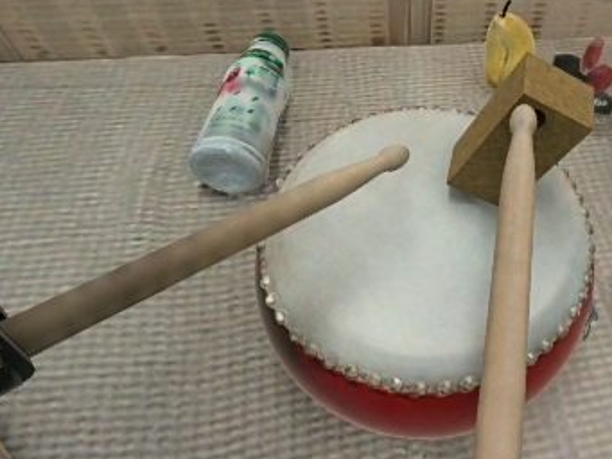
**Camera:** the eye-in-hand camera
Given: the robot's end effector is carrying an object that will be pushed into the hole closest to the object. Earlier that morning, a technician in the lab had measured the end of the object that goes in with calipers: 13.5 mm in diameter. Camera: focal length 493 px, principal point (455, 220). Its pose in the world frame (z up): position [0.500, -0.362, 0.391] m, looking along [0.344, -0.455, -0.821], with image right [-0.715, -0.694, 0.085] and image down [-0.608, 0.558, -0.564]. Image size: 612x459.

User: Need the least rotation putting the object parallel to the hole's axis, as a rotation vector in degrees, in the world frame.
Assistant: [0, 0, 0]
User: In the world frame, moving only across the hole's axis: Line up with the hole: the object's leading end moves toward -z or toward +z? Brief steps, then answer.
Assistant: Move to the right ≈ 4.5 mm, along [-0.80, -0.58, 0.15]
Move further from the camera ≈ 7.9 mm, along [-0.12, -0.09, -0.99]
z: 4.5 × 0.15 + 7.9 × -0.99 = -7.1 mm
Answer: -z
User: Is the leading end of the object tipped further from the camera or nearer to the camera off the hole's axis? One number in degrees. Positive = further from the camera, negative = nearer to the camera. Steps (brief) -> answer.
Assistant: If it were straight, the object would be seen about 42° from end-on
It's seen about 42° from end-on
Its tail end leans 42 - 42 = 0°
Answer: 0
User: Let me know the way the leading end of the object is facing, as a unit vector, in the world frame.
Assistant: [0.60, -0.80, 0.01]
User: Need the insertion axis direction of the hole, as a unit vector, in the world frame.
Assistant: [0.59, -0.81, 0.00]
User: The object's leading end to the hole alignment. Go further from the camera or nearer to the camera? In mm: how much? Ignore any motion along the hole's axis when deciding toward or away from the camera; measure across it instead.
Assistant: further, 7.9 mm
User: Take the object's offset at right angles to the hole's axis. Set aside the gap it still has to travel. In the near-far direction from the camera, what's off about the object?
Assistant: It's too near the camera.
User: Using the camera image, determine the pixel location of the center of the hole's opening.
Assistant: (532, 119)
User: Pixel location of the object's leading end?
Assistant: (524, 108)
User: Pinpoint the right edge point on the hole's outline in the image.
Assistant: (546, 119)
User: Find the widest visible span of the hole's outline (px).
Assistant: 27 px
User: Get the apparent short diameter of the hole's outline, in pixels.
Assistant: 20 px
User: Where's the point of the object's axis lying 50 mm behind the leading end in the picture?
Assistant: (518, 183)
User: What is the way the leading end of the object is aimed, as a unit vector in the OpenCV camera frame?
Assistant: [0.13, -0.81, 0.57]
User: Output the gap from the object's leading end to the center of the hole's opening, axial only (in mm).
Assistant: 0.7 mm
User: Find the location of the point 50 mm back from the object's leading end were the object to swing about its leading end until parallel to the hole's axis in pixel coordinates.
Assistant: (518, 182)
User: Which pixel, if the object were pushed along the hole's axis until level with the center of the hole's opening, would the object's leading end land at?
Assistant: (524, 107)
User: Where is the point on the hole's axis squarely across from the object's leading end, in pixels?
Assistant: (532, 120)
